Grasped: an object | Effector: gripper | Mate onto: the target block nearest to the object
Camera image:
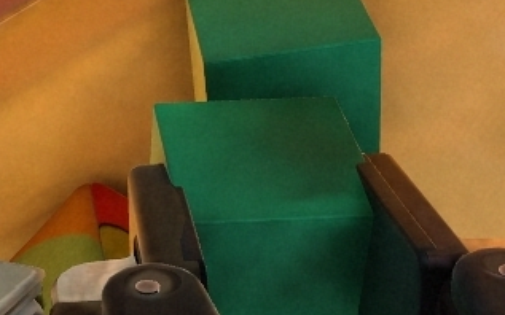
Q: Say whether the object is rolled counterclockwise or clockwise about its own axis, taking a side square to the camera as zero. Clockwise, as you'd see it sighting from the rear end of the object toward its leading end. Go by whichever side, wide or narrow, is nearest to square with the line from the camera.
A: Clockwise

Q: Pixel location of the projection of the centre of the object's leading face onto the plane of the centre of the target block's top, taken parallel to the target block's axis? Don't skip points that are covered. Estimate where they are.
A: [229, 141]

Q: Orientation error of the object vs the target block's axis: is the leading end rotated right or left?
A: Left

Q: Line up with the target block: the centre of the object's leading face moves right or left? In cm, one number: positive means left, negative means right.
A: -1.16

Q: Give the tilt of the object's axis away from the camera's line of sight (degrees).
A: 40.3

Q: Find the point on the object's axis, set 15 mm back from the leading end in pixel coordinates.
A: [255, 230]

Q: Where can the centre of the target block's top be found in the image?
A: [295, 123]

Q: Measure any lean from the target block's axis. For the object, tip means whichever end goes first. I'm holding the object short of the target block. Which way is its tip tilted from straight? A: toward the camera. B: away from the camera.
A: A

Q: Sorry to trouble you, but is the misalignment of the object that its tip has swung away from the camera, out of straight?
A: No

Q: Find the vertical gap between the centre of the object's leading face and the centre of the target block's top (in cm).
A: 0.83

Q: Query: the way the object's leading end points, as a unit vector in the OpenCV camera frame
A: [-0.07, -0.58, 0.81]

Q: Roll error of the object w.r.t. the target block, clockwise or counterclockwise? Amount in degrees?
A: 8.4 degrees clockwise

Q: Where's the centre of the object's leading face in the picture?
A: [236, 170]
